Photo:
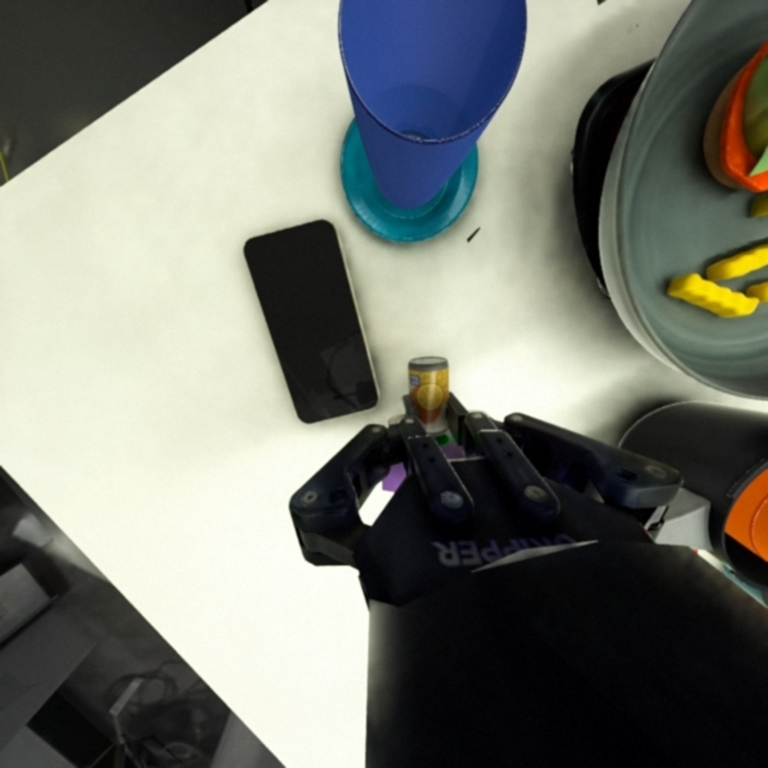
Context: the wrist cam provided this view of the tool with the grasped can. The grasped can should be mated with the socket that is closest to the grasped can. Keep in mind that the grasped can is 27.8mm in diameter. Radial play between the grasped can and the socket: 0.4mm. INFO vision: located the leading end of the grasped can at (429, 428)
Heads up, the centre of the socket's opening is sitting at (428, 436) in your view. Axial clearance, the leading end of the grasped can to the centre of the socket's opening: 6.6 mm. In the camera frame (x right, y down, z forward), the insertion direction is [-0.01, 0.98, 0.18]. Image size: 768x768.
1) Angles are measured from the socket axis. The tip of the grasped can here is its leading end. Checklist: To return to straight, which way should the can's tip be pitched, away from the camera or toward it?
The tip should be pitched 7° toward the camera.
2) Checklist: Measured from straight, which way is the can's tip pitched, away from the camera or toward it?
The tip is pitched 7° away from the camera.
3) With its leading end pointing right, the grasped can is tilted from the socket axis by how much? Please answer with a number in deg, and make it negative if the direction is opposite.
4
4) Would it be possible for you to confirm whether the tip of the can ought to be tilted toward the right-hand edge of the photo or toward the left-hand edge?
It ought to be tilted toward the left-hand edge.
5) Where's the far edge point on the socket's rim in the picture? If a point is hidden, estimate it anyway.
(429, 429)
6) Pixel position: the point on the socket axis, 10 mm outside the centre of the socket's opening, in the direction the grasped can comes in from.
(429, 423)
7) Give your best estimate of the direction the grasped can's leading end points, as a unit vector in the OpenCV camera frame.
[0.07, 0.96, 0.28]
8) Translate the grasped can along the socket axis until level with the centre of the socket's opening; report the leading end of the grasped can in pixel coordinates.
(428, 436)
